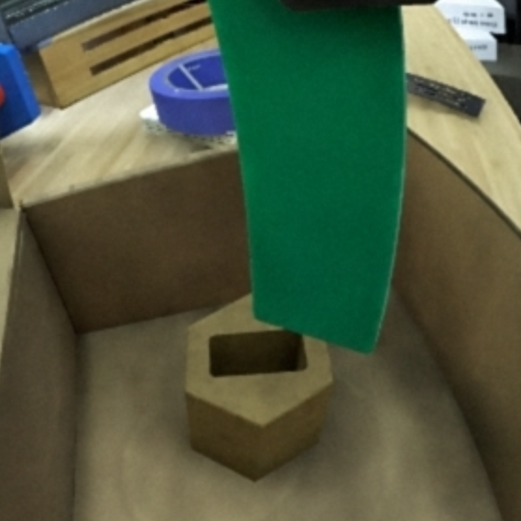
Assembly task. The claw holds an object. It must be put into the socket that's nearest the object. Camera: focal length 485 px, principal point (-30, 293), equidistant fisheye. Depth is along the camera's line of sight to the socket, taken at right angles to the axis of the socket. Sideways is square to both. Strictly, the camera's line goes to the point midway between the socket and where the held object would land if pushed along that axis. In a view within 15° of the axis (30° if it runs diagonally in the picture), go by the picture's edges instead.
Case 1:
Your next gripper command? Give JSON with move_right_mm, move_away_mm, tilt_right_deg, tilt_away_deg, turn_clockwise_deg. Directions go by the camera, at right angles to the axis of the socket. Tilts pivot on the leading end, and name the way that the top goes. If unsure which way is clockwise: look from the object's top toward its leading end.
{"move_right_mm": -15.8, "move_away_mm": 15.7, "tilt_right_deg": 0, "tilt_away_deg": 0, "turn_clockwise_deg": -28}
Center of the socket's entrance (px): (257, 352)
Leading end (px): (319, 312)
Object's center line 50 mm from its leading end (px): (320, 85)
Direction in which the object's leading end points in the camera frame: [0.40, 0.73, 0.56]
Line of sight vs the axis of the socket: 39.6°
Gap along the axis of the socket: 33.5 mm
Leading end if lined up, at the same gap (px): (256, 263)
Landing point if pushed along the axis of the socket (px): (306, 401)
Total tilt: 0.5°
